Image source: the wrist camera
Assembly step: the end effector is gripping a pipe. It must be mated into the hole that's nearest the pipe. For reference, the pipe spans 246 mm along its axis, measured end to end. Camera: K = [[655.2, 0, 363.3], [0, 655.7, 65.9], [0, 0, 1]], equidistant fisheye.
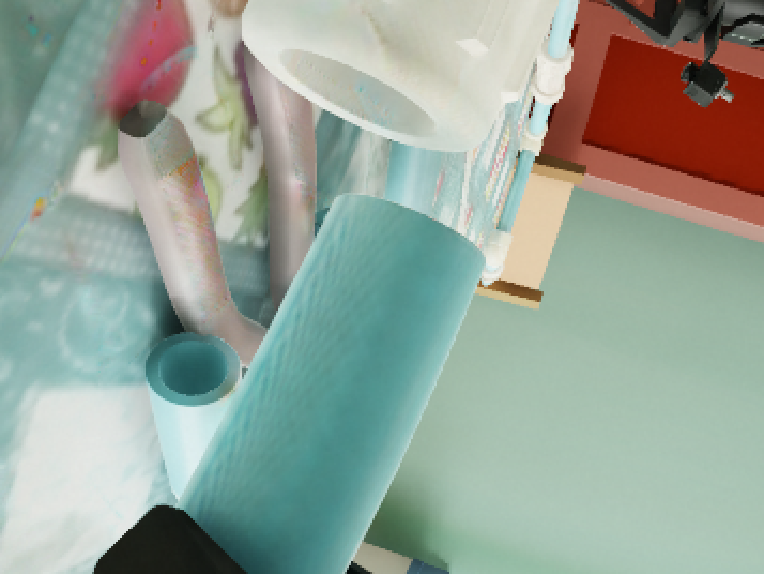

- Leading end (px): (413, 226)
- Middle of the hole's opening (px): (355, 96)
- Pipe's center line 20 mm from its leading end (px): (345, 369)
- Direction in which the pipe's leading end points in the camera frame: [0.42, -0.79, 0.45]
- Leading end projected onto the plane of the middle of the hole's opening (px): (449, 145)
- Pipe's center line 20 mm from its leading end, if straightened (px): (346, 368)

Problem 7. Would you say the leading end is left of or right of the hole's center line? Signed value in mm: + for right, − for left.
13.6

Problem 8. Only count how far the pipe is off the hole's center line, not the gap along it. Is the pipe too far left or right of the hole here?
right

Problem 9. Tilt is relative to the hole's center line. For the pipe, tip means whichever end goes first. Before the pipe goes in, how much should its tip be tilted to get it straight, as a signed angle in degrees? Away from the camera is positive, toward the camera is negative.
-10°

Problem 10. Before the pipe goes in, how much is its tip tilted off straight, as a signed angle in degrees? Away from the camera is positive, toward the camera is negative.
+10°

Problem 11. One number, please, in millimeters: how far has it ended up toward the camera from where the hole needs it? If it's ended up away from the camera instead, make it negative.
-2.8 mm
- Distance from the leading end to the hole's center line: 13.9 mm
